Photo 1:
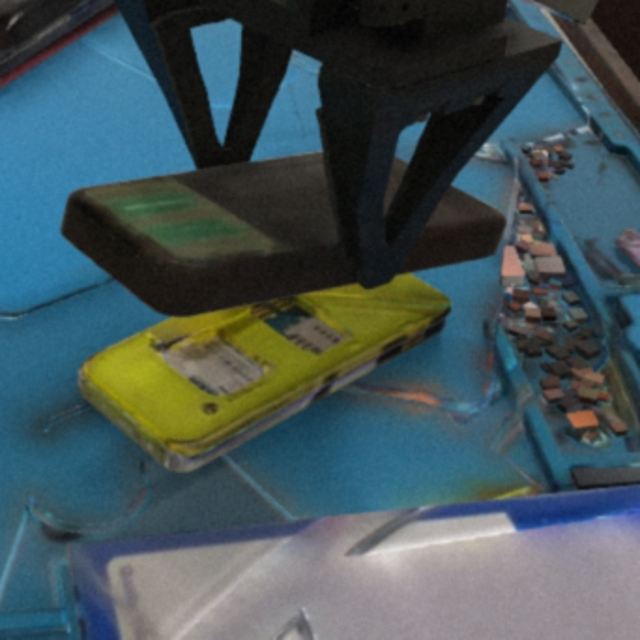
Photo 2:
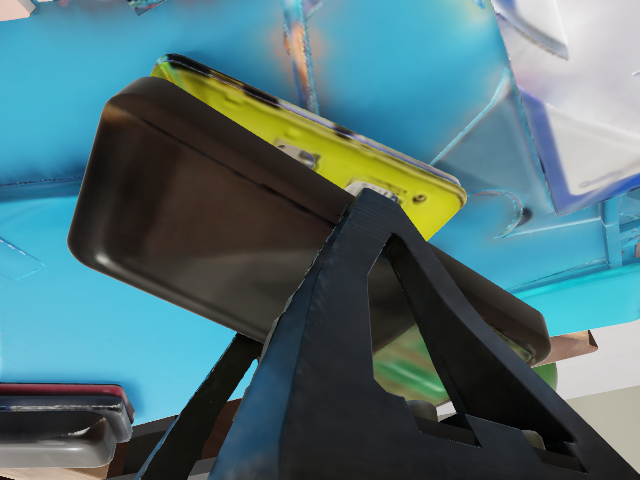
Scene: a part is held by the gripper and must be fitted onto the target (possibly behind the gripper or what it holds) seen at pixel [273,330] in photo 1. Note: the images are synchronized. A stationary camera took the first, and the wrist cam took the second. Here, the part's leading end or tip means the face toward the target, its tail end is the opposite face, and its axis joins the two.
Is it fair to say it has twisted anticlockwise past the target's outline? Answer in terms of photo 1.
No
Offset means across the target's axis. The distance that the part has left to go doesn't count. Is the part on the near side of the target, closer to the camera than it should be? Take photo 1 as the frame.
Yes
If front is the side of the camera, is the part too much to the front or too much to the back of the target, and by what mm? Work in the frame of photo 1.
Too much to the front, 2.7 mm.
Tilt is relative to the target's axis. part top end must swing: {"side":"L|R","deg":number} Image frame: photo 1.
{"side":"L","deg":7}
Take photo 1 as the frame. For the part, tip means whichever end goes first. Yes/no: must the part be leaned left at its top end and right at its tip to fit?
yes
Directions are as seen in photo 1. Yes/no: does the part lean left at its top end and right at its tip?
no
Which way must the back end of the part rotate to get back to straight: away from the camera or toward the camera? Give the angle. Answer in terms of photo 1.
Toward the camera, 10°
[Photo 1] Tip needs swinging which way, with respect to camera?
Away from the camera.
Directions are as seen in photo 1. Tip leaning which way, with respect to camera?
Toward the camera.
